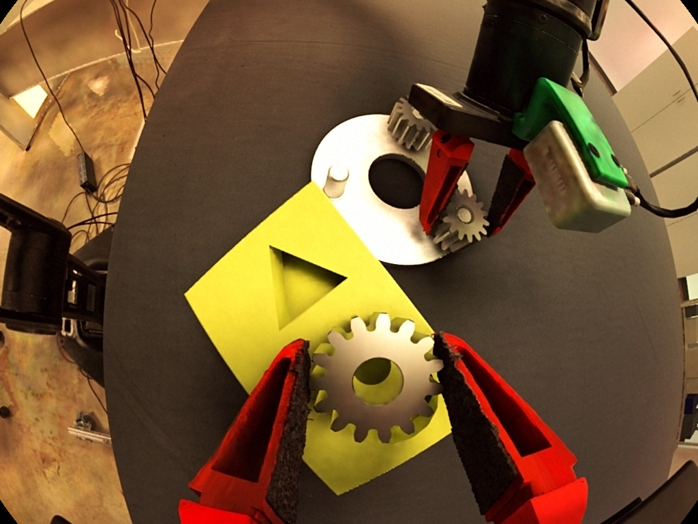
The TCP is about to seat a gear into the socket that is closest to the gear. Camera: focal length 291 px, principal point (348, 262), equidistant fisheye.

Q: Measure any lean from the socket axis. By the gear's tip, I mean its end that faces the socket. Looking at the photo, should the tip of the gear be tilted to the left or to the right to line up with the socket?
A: To the right.
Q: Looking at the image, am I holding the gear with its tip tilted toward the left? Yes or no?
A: Yes
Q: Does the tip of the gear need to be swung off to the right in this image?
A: Yes.
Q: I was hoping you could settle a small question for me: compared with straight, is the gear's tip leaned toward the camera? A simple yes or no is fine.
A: No
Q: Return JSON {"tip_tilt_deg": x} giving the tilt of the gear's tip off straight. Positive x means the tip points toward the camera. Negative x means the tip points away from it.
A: {"tip_tilt_deg": -5.1}
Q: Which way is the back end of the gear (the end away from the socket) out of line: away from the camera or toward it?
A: Toward it
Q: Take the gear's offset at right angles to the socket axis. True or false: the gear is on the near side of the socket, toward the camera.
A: True
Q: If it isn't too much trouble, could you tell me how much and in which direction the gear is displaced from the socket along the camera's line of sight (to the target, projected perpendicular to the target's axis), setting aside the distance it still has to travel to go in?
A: 17.2 mm toward the camera
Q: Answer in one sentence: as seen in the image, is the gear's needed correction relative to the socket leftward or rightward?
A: Its needed correction is rightward.
